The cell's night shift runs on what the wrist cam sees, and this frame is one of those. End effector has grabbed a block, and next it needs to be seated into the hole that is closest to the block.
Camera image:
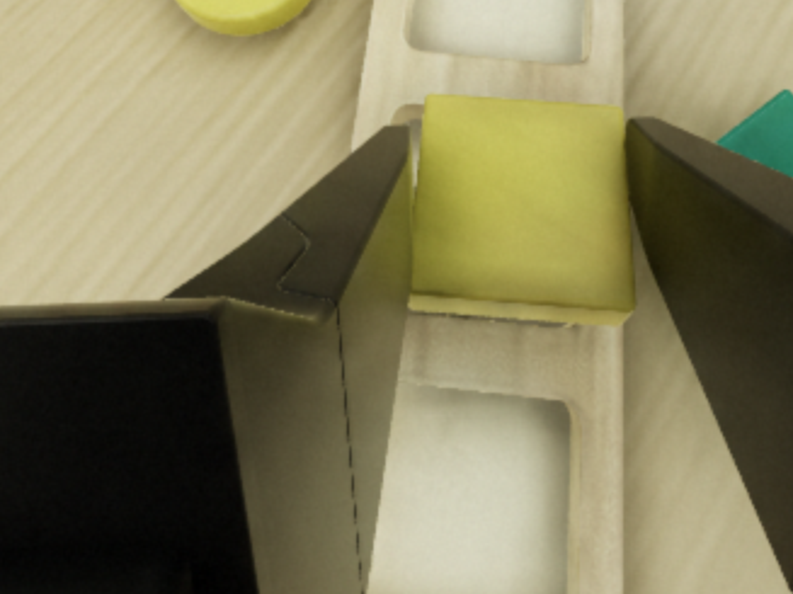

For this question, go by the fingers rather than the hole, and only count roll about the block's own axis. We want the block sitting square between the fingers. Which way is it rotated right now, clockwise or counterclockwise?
Right now it's rotated clockwise, by 6°.
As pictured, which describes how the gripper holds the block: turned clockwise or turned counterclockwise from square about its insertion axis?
It's held turned clockwise from square.
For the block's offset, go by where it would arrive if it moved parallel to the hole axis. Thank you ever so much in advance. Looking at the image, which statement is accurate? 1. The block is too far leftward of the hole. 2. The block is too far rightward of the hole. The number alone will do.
2
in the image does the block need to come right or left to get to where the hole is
left
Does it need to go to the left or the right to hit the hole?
left
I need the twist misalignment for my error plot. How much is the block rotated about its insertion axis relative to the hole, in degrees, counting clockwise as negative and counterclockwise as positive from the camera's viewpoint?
2°
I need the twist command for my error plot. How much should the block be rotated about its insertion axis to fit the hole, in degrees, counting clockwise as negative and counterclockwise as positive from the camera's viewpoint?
-2°
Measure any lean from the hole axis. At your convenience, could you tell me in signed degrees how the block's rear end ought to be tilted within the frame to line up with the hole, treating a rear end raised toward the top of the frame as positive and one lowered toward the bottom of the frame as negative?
-11°
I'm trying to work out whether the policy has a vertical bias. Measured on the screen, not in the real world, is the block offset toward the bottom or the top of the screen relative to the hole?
Bottom
